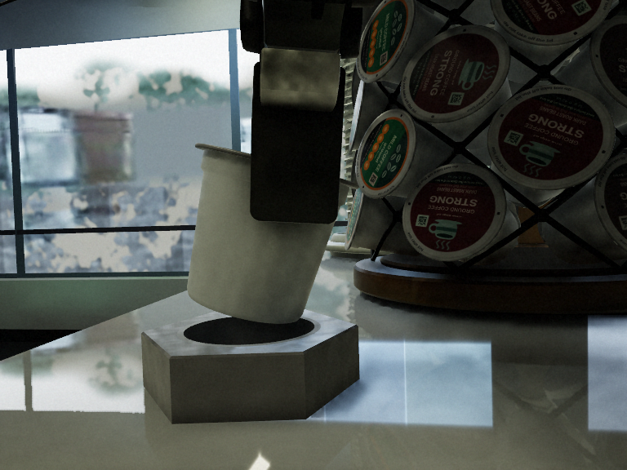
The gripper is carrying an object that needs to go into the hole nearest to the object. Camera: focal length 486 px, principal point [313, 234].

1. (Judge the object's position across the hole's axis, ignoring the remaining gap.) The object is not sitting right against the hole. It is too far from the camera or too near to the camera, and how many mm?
Too far from the camera, by 3.4 mm.
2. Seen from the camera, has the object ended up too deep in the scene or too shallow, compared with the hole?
Too deep
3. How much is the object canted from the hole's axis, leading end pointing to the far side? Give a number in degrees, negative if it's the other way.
5
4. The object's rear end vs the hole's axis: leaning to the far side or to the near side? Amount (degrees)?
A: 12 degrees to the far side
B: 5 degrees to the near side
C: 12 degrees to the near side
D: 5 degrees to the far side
B
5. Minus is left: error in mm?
-1.4 mm
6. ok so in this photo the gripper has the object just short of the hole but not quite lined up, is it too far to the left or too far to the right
too far to the left
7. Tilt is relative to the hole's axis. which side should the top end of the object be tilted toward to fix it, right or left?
left
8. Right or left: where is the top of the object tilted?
right
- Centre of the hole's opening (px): [250, 327]
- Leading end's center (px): [244, 304]
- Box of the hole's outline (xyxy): [183, 314, 314, 344]
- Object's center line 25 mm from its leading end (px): [263, 227]
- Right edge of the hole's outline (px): [314, 324]
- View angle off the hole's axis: 77 degrees
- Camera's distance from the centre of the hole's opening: 15.2 cm
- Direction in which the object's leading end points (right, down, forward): [-0.25, 0.97, 0.08]
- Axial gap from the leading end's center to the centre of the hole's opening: 6.6 mm
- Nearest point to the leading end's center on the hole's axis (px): [249, 306]
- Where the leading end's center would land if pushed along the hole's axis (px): [245, 325]
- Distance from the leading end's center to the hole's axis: 3.7 mm
